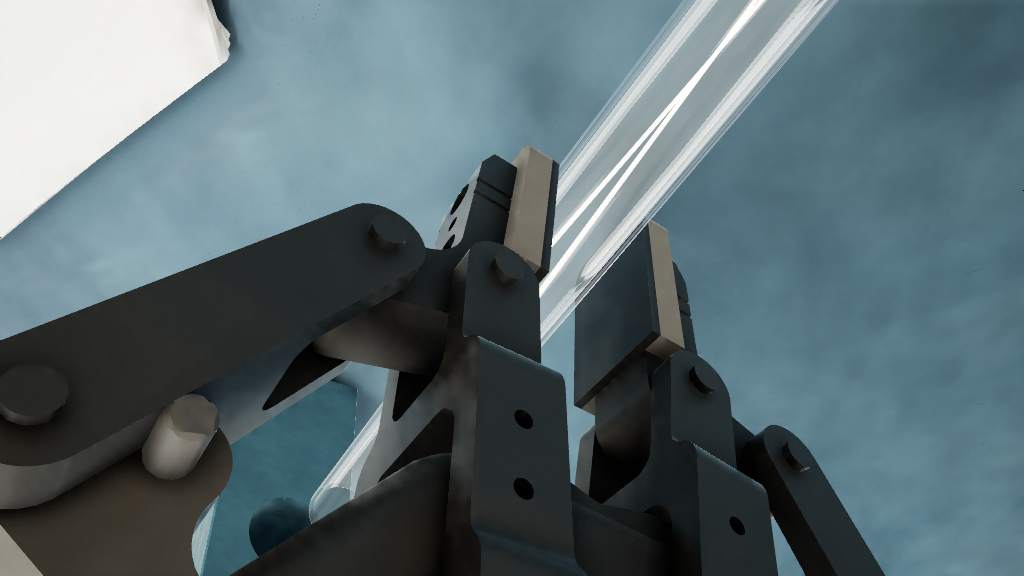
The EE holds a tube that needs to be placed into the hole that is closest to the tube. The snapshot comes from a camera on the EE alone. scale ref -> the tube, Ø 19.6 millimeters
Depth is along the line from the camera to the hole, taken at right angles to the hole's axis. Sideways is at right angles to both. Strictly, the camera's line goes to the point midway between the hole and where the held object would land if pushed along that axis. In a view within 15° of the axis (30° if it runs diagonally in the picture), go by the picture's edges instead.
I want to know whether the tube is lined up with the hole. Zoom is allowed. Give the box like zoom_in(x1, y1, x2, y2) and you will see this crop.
zoom_in(180, 346, 410, 576)
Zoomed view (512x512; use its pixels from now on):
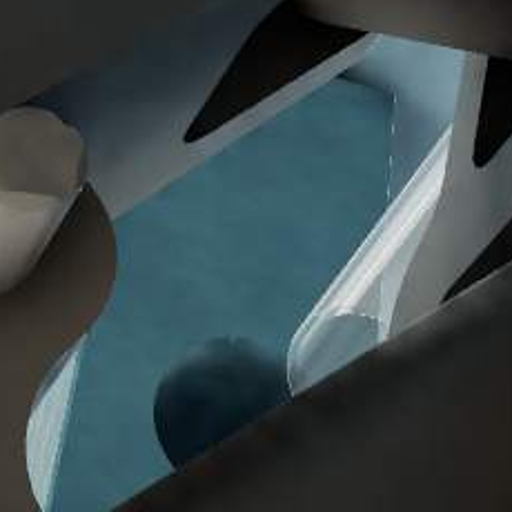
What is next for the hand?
Swing the tube's back end 5° toward the viewer, pivoting on its leading end. Shift the tube 8.5 mm to the left and 7.0 mm toward the viewer. Then guide it straight in.
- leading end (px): (366, 381)
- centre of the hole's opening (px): (241, 417)
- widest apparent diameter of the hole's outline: 176 px
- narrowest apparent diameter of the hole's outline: 159 px
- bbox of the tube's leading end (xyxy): [285, 308, 442, 459]
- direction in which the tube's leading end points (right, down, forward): [-0.54, 0.69, 0.48]
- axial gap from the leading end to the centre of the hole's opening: 9.8 mm
